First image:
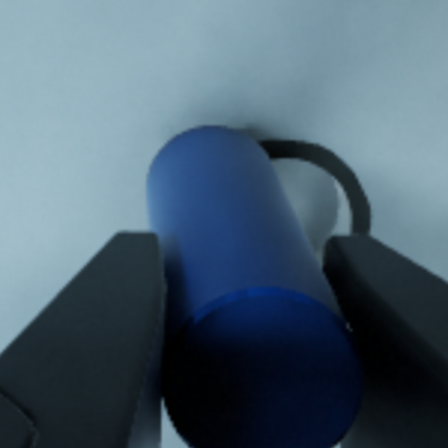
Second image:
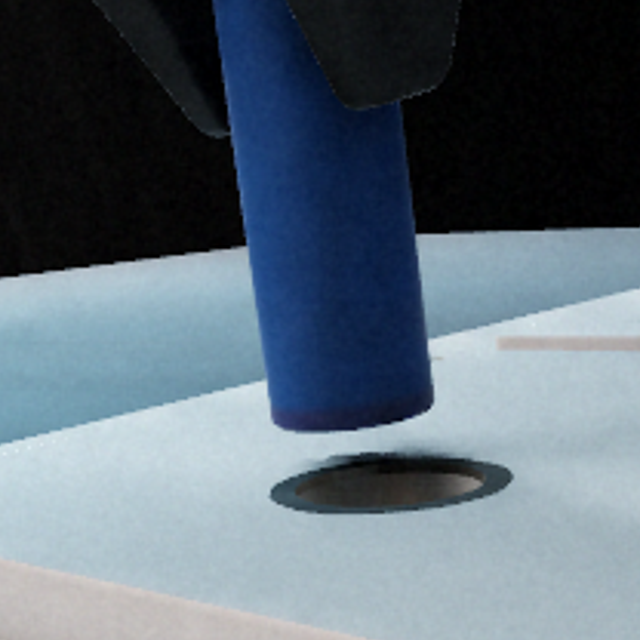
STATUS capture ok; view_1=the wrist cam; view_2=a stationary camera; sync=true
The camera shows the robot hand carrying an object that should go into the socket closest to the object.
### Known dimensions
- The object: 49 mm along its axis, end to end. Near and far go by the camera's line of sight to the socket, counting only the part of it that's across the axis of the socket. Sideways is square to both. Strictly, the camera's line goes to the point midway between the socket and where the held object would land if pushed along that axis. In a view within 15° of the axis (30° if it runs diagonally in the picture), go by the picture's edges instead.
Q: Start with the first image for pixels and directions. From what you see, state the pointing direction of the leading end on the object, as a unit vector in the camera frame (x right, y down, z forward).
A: [0.01, -0.15, 0.99]

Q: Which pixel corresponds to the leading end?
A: (211, 187)

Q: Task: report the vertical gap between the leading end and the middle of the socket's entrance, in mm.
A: 5 mm

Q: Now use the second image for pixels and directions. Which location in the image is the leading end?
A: (353, 415)

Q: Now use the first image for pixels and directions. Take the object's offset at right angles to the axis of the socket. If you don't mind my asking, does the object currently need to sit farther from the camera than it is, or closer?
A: farther

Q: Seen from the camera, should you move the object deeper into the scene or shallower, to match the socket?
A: Deeper

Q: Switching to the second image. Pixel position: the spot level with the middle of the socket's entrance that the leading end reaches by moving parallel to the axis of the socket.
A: (357, 460)

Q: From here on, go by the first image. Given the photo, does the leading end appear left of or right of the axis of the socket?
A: Left

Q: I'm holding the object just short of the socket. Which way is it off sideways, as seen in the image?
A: Left.

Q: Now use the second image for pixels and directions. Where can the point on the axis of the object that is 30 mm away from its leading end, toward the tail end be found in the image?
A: (314, 105)

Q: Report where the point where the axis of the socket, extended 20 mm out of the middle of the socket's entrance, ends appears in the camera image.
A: (371, 262)

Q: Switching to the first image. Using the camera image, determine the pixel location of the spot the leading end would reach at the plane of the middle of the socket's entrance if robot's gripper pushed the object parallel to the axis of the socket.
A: (207, 177)

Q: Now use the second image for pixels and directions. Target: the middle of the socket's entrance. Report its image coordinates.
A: (389, 483)

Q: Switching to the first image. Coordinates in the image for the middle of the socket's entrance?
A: (285, 224)

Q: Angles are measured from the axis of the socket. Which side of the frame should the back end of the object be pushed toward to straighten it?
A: Right

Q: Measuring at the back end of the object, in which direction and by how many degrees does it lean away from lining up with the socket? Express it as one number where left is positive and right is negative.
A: +2°

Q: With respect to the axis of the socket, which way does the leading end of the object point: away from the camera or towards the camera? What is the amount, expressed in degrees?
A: Towards, 2°

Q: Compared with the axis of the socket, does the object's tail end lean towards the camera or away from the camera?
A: Away
